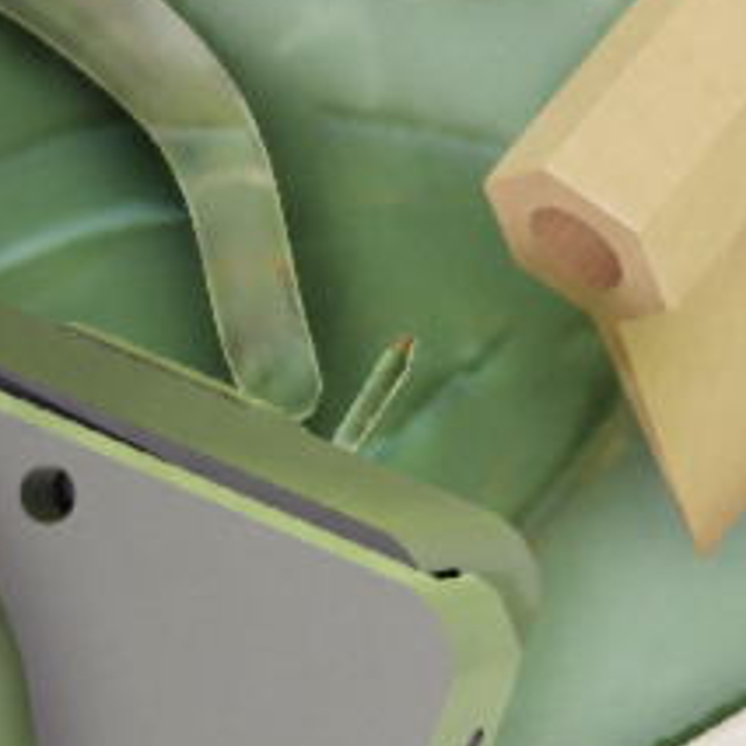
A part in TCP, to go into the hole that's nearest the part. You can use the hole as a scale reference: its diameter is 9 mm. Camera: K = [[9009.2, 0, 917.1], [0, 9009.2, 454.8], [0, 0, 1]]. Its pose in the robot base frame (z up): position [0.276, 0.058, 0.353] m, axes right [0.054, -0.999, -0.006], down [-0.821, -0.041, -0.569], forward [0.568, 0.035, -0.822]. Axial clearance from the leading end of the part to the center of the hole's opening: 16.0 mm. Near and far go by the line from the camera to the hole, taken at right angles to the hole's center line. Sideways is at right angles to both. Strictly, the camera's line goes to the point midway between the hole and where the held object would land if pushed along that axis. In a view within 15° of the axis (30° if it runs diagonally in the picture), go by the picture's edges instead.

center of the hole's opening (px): [575, 248]
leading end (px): [411, 339]
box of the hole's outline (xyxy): [529, 207, 622, 289]
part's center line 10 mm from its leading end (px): [349, 435]
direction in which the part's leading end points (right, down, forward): [0.46, -0.77, 0.44]
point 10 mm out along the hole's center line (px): [505, 333]
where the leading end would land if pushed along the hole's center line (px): [524, 203]
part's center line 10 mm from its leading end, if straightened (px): [338, 425]
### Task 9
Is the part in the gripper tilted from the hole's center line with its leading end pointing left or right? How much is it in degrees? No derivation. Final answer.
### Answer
left, 6.7 degrees
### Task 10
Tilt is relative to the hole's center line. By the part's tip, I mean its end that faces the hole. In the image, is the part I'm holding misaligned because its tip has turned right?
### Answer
No
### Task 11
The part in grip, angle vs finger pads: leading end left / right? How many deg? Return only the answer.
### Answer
right, 0.4 degrees
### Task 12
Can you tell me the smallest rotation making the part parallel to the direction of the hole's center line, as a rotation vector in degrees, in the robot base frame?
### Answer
[2, 4, -6]
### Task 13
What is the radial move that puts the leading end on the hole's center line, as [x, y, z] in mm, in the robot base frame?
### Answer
[-2.4, -4.2, -2.6]
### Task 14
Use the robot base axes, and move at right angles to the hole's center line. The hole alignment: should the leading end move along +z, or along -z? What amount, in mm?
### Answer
-z, 2.6 mm
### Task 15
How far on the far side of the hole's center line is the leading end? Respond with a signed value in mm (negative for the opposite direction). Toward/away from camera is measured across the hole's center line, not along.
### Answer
-0.4
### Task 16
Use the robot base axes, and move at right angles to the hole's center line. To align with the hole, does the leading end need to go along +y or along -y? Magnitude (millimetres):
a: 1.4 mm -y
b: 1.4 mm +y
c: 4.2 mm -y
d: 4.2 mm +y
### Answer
c
